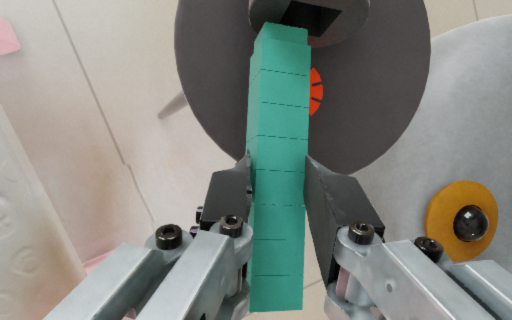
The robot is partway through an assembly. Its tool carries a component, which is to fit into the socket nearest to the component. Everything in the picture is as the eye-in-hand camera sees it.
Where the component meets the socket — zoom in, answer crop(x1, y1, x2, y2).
crop(170, 0, 410, 240)
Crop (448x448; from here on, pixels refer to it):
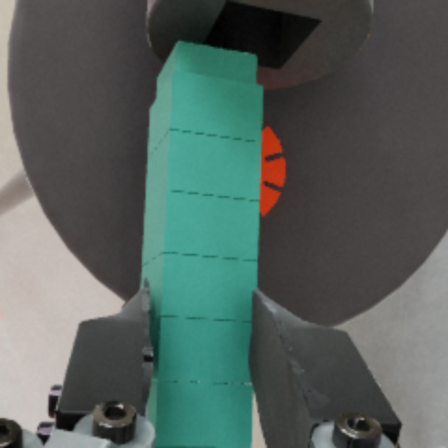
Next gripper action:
Move the component 11.3 mm to the right and 3.6 mm toward the viewer. Then push it straight in.
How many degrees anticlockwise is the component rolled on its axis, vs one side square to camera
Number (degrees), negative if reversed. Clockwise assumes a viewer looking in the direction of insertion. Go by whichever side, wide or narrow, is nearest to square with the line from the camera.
-18
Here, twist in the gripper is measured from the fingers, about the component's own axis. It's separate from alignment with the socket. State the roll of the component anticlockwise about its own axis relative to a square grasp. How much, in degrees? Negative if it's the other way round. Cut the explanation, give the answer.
-13
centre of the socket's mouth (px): (255, 38)
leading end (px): (204, 66)
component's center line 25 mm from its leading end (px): (200, 171)
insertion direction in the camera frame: [0.06, -0.99, 0.12]
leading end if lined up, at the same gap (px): (255, 58)
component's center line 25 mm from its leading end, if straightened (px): (199, 170)
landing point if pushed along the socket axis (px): (205, 47)
